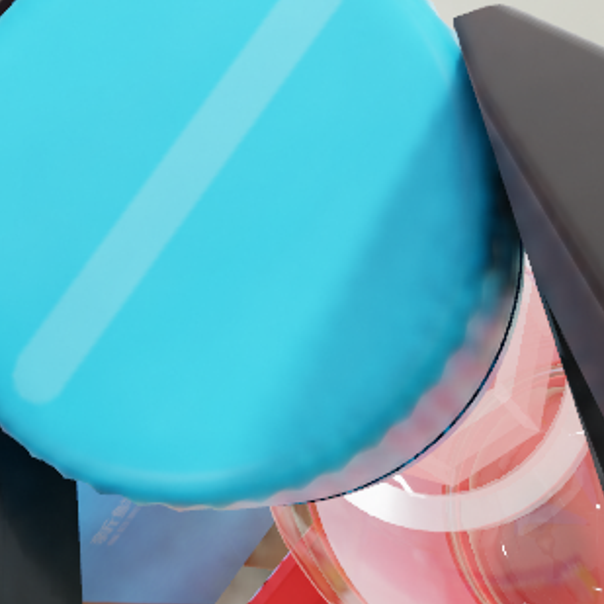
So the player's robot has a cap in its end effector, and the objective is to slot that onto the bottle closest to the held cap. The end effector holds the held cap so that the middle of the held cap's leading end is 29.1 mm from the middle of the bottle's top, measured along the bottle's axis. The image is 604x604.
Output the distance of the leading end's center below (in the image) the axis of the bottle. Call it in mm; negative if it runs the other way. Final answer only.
3.0

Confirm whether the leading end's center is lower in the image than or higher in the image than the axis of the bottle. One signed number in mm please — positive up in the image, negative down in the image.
-3.0

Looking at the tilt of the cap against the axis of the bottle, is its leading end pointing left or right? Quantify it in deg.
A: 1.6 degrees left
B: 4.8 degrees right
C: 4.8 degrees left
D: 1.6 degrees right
C

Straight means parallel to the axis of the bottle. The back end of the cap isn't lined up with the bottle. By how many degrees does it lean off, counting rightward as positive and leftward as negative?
+4.8°

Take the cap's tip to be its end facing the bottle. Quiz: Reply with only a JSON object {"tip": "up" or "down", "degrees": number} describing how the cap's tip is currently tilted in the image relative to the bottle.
{"tip": "up", "degrees": 7.3}

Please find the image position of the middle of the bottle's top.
[387, 310]

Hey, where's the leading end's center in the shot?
[281, 248]

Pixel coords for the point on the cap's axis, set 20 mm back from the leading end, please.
[185, 179]

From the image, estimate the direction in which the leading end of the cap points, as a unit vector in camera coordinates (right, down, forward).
[0.27, 0.33, 0.90]

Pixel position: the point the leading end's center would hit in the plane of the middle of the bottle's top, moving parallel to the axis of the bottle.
[391, 346]

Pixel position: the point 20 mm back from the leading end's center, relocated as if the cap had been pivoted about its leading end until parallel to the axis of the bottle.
[152, 132]
